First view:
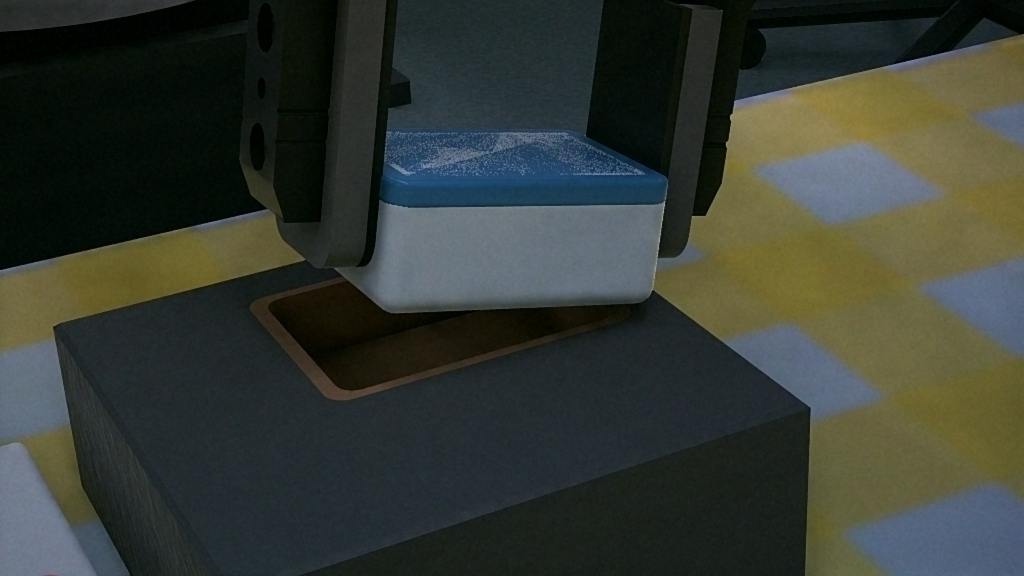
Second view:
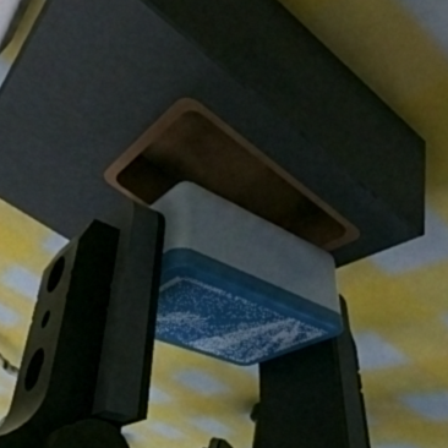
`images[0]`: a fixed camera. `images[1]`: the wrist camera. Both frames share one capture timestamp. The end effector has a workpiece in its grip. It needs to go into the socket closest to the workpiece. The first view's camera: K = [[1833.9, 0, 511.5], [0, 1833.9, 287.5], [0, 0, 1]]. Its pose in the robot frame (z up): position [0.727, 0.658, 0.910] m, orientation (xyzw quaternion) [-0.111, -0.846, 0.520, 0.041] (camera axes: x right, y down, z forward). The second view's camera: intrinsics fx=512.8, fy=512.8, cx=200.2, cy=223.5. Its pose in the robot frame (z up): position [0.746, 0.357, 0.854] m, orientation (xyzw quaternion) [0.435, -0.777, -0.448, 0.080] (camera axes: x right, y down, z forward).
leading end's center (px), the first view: x=477, y=279
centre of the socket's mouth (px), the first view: x=437, y=308
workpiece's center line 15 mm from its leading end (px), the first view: x=488, y=179
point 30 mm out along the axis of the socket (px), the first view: x=424, y=119
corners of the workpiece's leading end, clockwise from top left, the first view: x=305, y=253, x=558, y=246, x=654, y=307, x=382, y=318
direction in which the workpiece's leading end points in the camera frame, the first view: [-0.11, 0.95, 0.29]
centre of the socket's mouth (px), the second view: x=227, y=205
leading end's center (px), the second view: x=219, y=245
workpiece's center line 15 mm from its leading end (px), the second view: x=218, y=308
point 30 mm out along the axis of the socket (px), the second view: x=188, y=327
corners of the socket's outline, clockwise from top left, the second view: x=111, y=179, x=190, y=105, x=352, y=232, x=253, y=275
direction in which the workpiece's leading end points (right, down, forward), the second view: [0.04, -0.83, 0.56]
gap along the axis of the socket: 6.1 mm
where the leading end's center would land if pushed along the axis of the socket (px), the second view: x=226, y=224
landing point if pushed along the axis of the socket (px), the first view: x=480, y=316

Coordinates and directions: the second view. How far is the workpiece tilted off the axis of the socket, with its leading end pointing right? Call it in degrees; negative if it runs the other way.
-14

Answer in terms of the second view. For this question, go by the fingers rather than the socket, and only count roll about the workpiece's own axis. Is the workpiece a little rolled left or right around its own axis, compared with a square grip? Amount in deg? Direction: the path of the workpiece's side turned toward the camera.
0 degrees

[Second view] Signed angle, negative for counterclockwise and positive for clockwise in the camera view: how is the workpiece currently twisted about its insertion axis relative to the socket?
2°

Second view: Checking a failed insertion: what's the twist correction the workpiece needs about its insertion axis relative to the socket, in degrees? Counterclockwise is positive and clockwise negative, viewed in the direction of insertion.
2°

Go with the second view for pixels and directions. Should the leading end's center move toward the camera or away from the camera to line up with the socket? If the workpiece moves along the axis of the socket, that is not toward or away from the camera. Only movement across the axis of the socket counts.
toward

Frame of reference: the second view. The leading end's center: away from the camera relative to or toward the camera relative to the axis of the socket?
away

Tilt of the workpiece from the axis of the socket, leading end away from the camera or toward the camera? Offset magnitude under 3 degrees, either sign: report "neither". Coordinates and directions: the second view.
neither

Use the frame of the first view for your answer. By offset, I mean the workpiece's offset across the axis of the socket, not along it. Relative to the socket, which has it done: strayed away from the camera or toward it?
toward
